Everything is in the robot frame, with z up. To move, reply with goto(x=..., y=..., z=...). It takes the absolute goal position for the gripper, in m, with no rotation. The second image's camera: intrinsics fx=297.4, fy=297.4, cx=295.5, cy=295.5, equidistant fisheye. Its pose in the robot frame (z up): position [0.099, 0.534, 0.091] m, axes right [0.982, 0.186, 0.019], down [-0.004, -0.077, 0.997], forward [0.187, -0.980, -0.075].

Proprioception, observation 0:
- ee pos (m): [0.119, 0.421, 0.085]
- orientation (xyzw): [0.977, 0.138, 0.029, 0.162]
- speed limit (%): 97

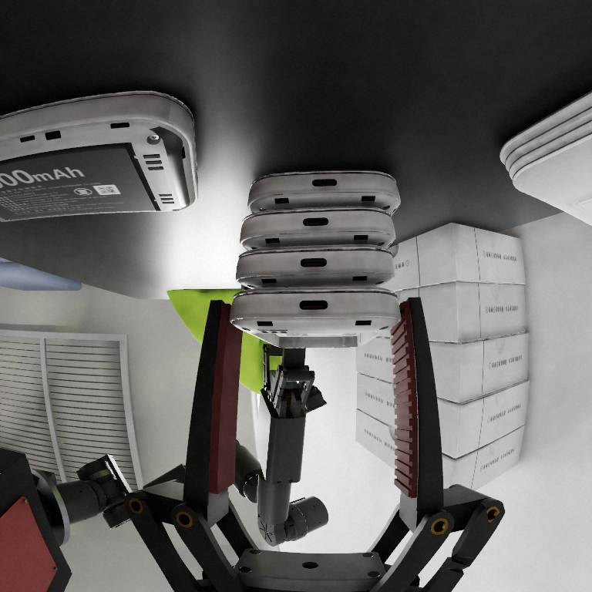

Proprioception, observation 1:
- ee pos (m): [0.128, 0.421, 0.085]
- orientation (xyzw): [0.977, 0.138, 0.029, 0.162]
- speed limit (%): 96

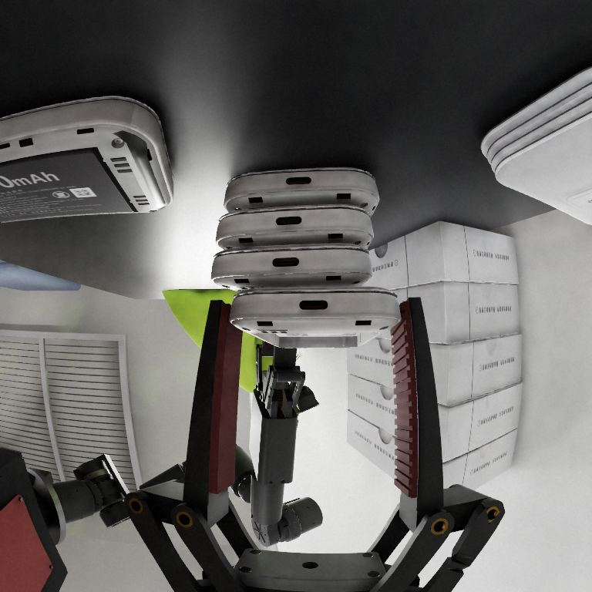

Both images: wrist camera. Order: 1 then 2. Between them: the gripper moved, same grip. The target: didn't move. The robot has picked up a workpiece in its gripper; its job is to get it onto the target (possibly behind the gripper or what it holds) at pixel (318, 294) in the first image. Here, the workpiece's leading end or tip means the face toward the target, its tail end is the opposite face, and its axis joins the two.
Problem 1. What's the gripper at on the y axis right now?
0.421 m
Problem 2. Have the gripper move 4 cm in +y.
goto(x=0.128, y=0.461, z=0.085)
